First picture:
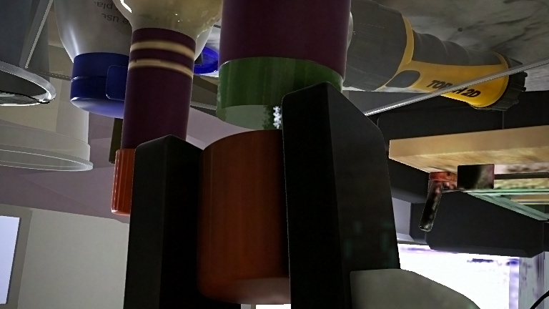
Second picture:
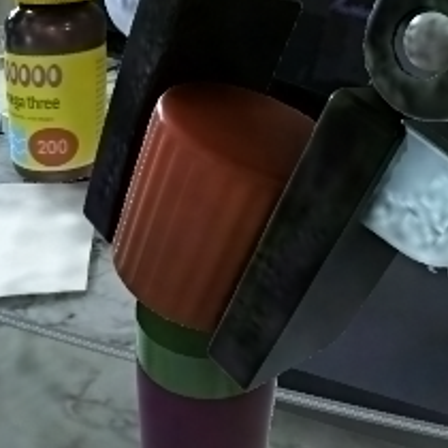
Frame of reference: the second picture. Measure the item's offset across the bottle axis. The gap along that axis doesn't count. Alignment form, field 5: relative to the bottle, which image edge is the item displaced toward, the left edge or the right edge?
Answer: Left edge
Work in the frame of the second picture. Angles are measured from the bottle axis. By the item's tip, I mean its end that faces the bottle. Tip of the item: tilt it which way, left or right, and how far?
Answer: 16° to the right
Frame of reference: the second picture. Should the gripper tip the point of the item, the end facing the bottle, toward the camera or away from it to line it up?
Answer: Toward the camera
